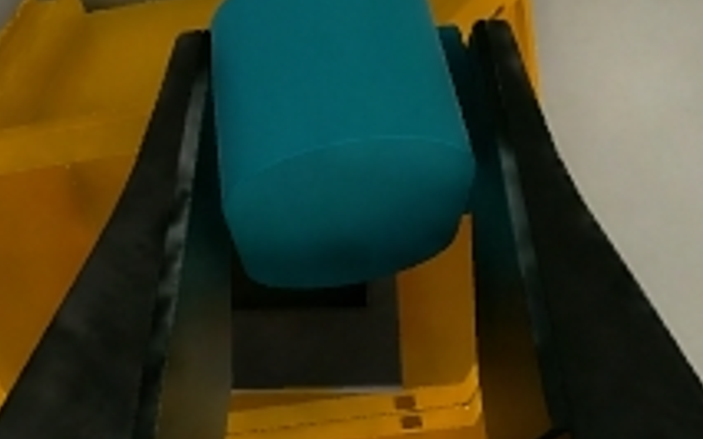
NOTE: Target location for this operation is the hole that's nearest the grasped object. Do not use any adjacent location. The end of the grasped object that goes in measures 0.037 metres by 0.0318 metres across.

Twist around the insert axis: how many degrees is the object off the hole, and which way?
9°, counterclockwise
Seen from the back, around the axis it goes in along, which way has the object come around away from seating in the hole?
Counterclockwise
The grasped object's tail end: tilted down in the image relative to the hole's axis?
No
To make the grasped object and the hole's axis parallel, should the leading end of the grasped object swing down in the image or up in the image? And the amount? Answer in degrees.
Up, 6°
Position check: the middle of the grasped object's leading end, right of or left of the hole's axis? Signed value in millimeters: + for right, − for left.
+15.3
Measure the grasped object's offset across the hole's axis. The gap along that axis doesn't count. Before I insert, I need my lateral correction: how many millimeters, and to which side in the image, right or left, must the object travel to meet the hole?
15.3 mm, left
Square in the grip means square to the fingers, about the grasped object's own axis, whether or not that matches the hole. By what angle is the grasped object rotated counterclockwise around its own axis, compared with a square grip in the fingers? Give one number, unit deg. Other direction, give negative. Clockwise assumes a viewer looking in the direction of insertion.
+9
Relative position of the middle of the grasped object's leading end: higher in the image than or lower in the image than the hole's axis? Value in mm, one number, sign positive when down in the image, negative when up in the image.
+9.0
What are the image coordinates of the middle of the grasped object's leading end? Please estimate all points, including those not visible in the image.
(339, 207)
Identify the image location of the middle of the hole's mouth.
(292, 239)
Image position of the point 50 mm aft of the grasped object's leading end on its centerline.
(333, 89)
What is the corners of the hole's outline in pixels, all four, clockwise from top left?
(222, 177), (363, 174), (368, 307), (214, 309)
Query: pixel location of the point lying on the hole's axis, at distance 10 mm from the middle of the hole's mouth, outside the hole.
(289, 230)
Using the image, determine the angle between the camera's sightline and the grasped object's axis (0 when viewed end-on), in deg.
21°
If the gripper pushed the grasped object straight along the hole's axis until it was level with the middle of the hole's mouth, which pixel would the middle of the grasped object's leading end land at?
(345, 271)
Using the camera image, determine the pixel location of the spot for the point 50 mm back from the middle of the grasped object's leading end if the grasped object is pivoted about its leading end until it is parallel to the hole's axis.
(330, 118)
